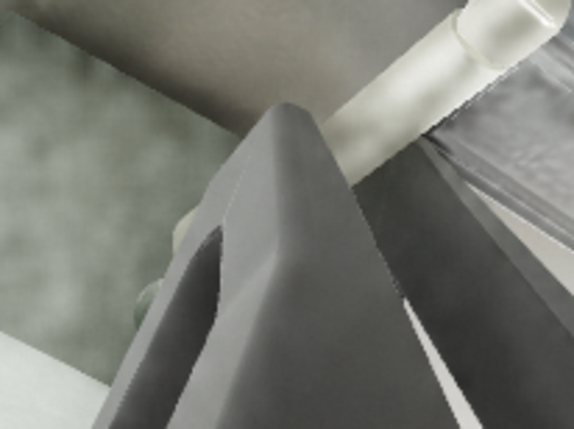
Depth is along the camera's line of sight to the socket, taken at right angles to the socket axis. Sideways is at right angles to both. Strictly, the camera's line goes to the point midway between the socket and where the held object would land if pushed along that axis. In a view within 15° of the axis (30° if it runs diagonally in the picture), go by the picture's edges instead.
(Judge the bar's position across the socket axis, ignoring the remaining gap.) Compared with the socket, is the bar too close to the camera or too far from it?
Too far
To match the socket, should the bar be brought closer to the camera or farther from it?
Closer
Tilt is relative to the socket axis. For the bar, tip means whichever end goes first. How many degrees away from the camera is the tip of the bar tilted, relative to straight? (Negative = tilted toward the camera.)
1.7°
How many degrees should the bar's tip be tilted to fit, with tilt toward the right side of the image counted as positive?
9.2°
